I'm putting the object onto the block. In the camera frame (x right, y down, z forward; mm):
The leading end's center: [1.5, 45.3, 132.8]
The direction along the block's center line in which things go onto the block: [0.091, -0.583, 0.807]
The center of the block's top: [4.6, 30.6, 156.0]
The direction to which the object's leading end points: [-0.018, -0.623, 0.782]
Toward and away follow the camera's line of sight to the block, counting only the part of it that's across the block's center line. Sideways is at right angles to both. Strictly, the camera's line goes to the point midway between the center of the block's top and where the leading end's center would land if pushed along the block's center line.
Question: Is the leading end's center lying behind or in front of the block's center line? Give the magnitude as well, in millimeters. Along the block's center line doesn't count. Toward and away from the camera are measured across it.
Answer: 2 mm in front
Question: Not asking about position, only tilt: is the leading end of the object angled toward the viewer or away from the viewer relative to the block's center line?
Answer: toward
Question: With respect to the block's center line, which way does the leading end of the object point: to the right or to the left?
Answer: left
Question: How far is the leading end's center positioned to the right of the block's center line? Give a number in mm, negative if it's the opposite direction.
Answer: -1
